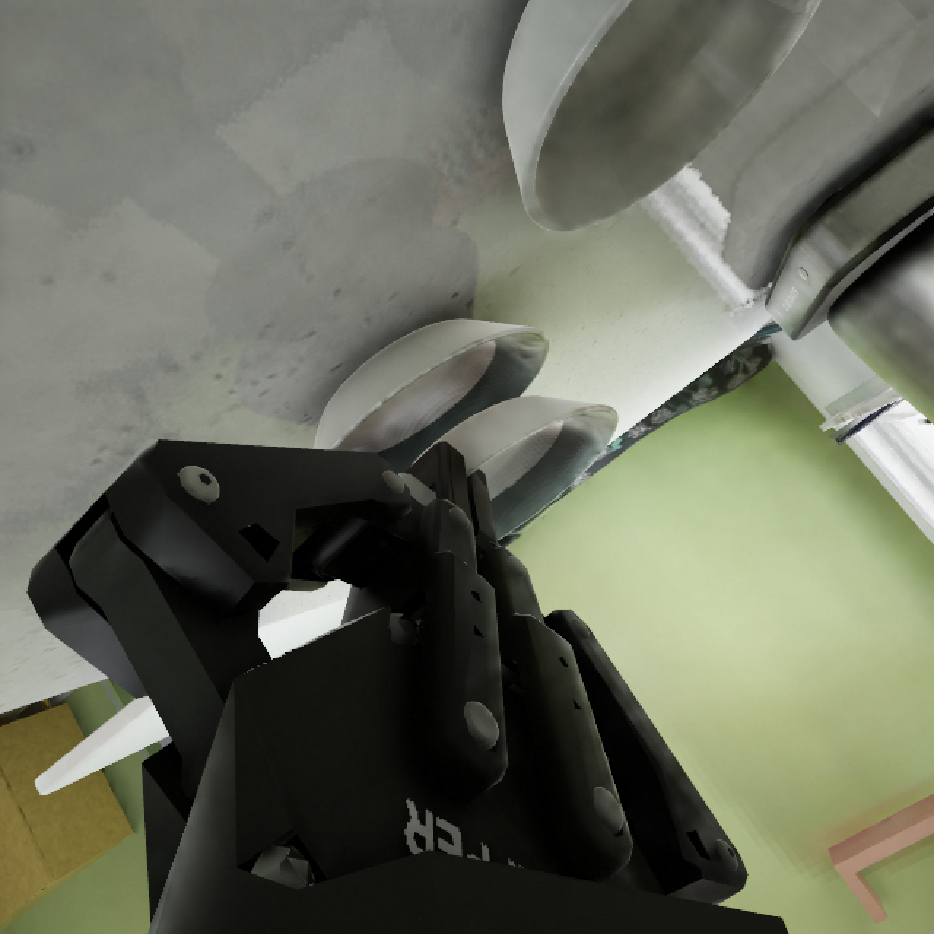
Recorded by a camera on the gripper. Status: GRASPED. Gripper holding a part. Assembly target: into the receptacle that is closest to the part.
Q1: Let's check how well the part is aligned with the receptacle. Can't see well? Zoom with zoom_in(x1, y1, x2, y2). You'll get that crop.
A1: zoom_in(170, 110, 670, 610)
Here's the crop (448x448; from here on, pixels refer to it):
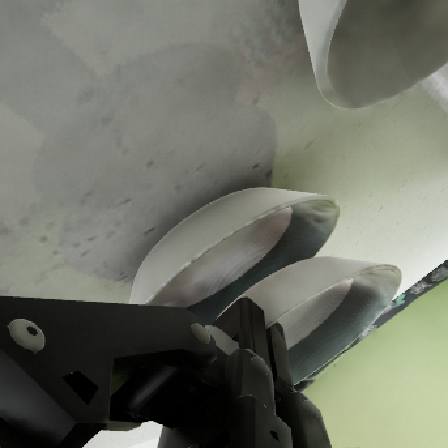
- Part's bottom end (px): [266, 307]
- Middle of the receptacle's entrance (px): [236, 283]
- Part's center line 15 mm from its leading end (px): [289, 340]
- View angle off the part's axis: 71°
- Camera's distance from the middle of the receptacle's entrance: 22.0 cm
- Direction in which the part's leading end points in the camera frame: [-0.55, -0.78, 0.30]
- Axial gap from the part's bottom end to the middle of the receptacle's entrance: 11.8 mm
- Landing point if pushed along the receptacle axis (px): [247, 281]
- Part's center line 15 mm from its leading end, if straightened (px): [290, 341]

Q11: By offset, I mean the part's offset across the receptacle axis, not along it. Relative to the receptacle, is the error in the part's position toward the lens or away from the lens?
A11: Away from the lens

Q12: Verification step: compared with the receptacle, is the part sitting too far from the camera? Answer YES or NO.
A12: YES

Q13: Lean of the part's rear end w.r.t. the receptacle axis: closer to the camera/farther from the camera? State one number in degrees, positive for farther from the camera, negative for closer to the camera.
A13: -6
